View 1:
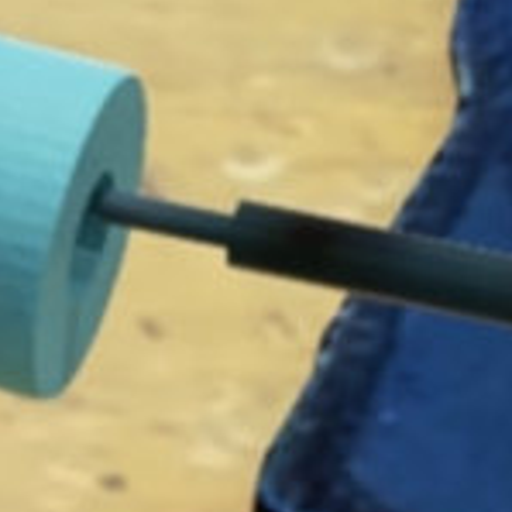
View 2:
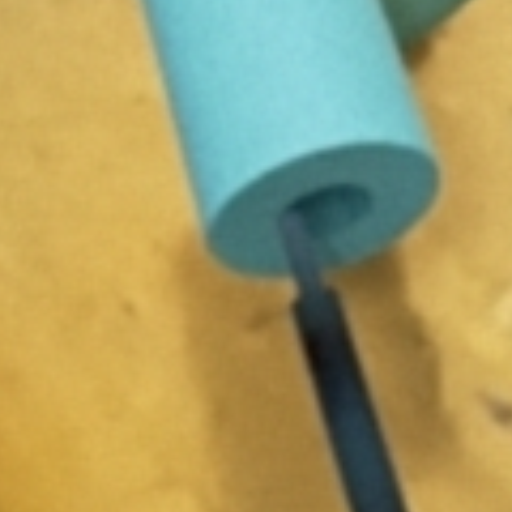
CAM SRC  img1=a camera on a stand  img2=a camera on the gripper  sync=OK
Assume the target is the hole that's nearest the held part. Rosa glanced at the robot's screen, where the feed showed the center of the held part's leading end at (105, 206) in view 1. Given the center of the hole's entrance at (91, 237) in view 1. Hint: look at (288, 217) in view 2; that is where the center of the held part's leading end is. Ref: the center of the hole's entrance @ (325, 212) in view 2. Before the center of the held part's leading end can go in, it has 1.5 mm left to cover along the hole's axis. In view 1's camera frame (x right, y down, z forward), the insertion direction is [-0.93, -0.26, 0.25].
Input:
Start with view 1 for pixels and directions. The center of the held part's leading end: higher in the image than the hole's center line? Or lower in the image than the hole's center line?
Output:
Higher
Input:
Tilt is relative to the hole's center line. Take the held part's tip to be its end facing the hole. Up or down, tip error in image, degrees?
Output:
Down 3°
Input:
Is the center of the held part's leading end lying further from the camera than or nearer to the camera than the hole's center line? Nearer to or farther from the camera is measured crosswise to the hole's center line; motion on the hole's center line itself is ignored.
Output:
Nearer
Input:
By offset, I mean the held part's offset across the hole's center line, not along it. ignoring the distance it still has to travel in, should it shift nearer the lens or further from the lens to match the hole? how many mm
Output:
further from the lens, 4.9 mm
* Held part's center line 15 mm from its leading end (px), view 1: (319, 248)
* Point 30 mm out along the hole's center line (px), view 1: (511, 349)
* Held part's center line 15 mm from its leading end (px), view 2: (333, 357)
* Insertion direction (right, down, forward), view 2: [-0.29, -0.70, 0.65]
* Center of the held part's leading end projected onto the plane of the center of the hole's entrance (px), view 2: (284, 203)
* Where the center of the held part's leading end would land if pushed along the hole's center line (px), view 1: (84, 200)
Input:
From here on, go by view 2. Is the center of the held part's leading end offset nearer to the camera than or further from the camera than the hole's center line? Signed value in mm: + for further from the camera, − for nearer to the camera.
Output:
-4.1
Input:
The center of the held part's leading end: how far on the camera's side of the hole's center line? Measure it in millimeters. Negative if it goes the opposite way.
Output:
4.1
